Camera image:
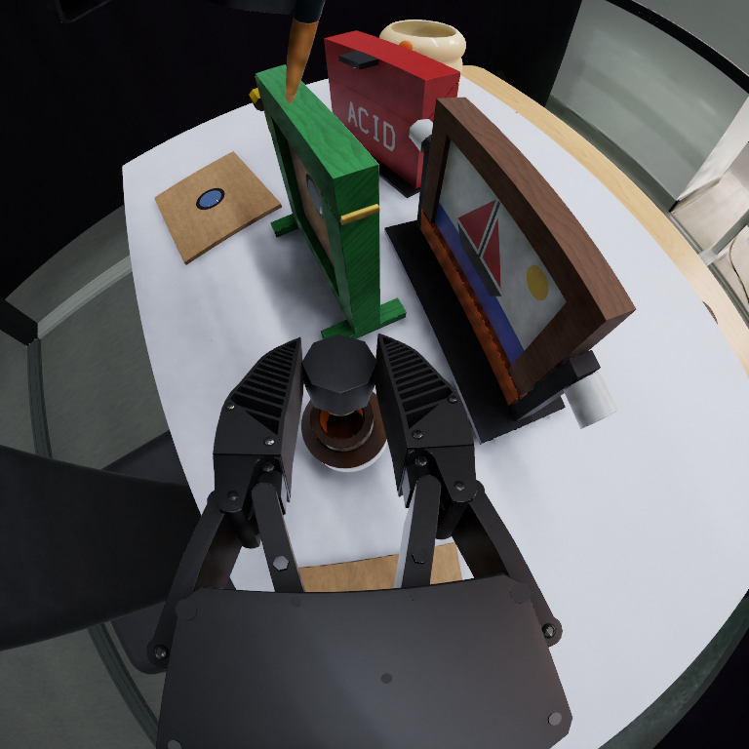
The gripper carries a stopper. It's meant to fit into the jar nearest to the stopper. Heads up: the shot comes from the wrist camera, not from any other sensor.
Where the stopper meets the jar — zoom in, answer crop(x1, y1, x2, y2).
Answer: crop(280, 360, 400, 480)
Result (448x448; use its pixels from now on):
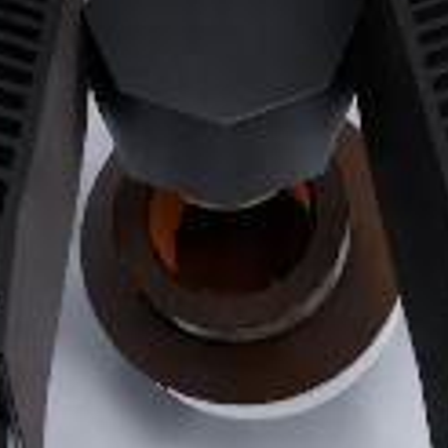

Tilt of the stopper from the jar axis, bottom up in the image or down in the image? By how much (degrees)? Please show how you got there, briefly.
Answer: Bottom at (226, 147)
20 mm back along its center line: (223, 54)
If it were straight, that would be at (208, 99)
The difference has a component of 47.8 px up in the image
At about 8.09 px/mm, that's 47.8 / 8.09 = 5.9 mm
Its back end leans asin(5.9 / 20) = 17° that way, so its bottom points down in the image
So: 17° down

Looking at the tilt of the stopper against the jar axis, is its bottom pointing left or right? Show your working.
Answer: Bottom at (226, 147)
20 mm back along its center line: (223, 54)
If it were straight, that would be at (208, 99)
The difference has a component of 12.5 px right
At about 8.47 px/mm, that's 12.5 / 8.47 = 1.5 mm
Its back end leans asin(1.5 / 20) = 4° that way, so its bottom points left
So: left

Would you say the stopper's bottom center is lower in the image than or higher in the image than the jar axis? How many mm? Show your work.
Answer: Bottom at (226, 147), jar at (228, 212)
Gap along the axis ≈ 19.8 mm
Pushed straight in, it lands at (240, 184)
Its miss has a component of 27.4 px up in the image
Scale that way ≈ 6.77 px/mm
Offset = 27.4 / 6.77 = 4.0 mm
So: 4.0 mm higher
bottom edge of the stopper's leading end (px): (223, 213)
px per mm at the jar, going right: 7.0
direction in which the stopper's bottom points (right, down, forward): [-0.06, 0.60, 0.80]
